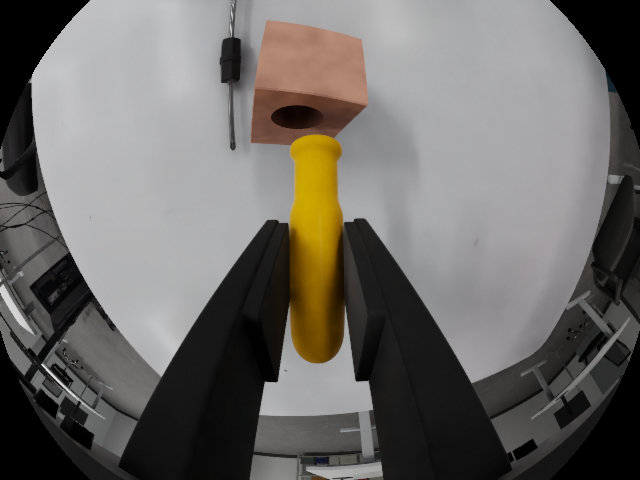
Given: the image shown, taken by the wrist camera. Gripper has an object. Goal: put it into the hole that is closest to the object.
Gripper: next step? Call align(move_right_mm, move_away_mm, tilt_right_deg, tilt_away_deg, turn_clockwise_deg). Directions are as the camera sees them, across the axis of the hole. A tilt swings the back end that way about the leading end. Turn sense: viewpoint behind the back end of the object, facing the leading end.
align(-7.3, 0.4, 0, 10, 0)
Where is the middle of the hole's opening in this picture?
(297, 118)
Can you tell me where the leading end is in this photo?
(316, 146)
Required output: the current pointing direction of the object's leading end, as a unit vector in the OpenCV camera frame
[-0.01, -0.99, 0.13]
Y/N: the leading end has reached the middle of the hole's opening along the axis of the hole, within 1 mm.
no
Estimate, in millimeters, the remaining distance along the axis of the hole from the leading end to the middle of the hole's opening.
12.4 mm
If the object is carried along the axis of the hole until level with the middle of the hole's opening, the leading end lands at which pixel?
(316, 118)
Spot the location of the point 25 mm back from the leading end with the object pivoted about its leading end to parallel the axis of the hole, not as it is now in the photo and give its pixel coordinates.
(315, 213)
